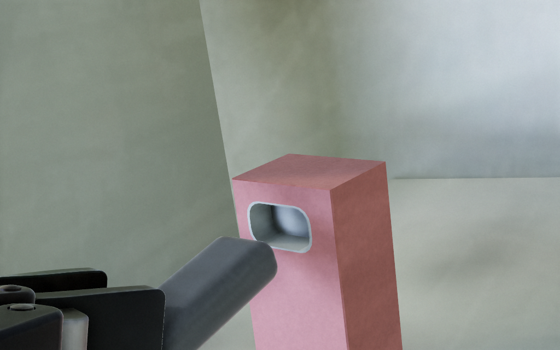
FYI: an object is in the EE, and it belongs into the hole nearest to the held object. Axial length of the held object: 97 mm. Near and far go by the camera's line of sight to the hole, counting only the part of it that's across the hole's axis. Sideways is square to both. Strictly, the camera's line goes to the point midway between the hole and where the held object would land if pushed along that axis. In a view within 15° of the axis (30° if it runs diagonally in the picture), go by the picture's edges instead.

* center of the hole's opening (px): x=278, y=226
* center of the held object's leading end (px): x=252, y=251
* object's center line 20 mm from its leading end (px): x=213, y=285
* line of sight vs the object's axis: 52 deg
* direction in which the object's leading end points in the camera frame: [0.58, -0.46, 0.67]
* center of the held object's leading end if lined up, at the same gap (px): x=250, y=242
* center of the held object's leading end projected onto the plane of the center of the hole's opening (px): x=281, y=235
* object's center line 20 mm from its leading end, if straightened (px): x=209, y=274
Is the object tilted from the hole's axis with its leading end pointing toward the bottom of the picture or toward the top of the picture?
up
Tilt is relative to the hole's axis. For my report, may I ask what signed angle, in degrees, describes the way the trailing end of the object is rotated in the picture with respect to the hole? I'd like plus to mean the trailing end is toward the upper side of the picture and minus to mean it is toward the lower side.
-10°
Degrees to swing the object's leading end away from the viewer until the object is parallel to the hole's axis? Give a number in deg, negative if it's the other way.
5
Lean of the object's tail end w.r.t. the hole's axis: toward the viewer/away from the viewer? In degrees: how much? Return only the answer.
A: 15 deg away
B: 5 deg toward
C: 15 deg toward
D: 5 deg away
D
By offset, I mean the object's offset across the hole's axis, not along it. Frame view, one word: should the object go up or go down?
up
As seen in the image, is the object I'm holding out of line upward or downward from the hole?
downward
